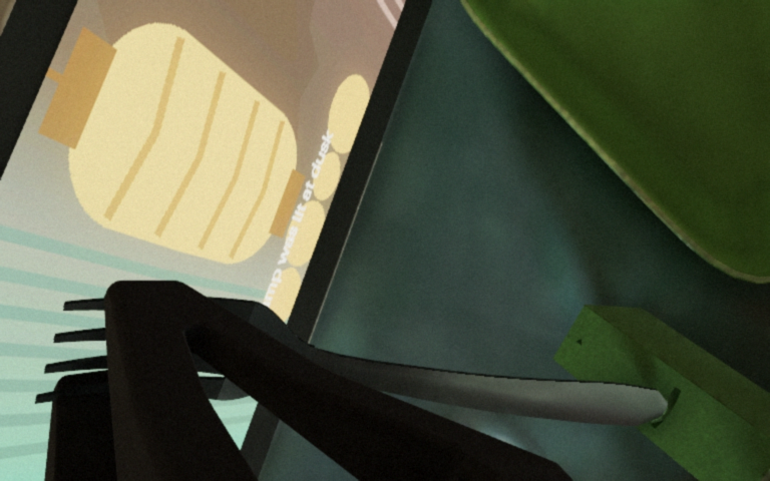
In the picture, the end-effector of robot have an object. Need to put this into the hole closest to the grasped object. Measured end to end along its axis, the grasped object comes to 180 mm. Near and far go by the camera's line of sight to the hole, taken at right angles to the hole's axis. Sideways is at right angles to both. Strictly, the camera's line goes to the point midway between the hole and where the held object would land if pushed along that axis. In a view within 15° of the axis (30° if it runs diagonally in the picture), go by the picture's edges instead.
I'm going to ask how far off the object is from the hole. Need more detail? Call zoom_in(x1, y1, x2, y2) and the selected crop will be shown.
zoom_in(580, 340, 710, 470)
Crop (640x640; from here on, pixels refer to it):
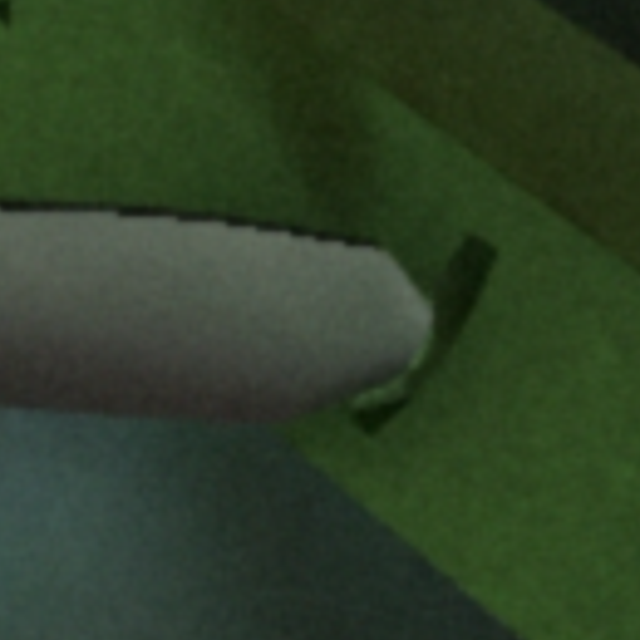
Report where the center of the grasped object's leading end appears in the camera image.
(408, 347)
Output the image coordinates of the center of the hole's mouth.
(425, 338)
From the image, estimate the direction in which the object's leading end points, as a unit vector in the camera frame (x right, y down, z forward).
[0.83, 0.22, 0.51]
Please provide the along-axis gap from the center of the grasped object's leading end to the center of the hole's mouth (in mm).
3.3
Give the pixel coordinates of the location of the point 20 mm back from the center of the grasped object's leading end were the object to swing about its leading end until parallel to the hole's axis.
(272, 375)
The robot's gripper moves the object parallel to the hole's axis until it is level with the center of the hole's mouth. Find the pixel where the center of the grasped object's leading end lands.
(429, 343)
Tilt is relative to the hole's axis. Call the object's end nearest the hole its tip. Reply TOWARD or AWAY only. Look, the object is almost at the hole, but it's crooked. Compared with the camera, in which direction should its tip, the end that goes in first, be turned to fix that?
AWAY
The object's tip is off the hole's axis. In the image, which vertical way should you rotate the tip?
Up
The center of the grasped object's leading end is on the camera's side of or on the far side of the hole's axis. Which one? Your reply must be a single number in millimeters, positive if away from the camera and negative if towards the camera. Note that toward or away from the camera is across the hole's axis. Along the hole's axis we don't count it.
-0.2
